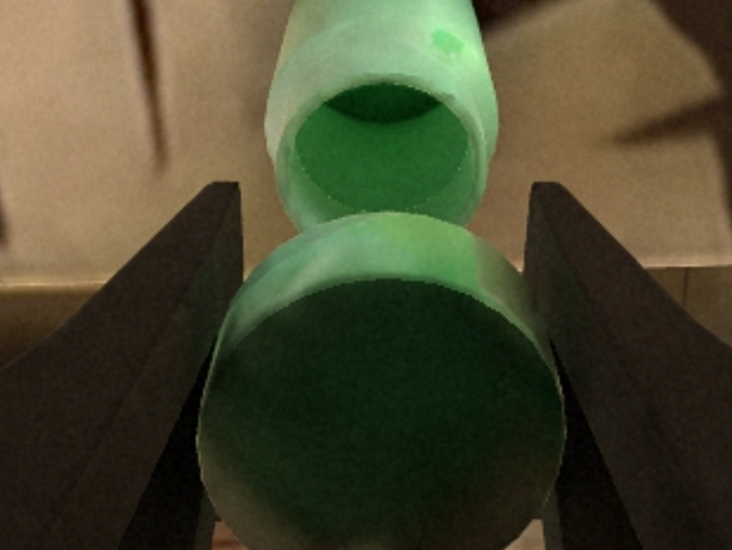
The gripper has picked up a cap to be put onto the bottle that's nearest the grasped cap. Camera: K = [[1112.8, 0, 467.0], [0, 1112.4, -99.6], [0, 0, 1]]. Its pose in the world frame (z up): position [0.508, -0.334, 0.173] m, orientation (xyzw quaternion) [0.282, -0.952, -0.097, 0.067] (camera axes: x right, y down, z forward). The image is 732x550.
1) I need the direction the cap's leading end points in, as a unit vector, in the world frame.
[-0.01, 0.00, -1.00]

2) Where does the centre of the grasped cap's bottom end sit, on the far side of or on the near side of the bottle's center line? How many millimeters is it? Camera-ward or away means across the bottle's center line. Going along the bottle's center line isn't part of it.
far side, 2.1 mm

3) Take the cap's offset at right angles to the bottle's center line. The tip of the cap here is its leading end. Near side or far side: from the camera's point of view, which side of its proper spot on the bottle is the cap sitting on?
Far side

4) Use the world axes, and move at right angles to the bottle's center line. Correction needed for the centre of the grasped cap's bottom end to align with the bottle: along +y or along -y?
-y

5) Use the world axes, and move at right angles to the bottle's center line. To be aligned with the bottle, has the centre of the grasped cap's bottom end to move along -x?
no
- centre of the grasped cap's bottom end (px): [383, 359]
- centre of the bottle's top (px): [382, 172]
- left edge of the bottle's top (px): [273, 174]
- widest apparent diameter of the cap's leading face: 331 px
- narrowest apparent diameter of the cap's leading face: 290 px
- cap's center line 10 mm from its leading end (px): [383, 436]
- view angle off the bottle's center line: 27 deg
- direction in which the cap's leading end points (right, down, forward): [-0.07, -0.22, 0.97]

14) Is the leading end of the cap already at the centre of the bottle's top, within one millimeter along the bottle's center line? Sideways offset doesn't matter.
no
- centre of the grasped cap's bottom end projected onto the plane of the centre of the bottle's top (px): [383, 189]
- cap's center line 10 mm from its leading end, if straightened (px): [383, 437]
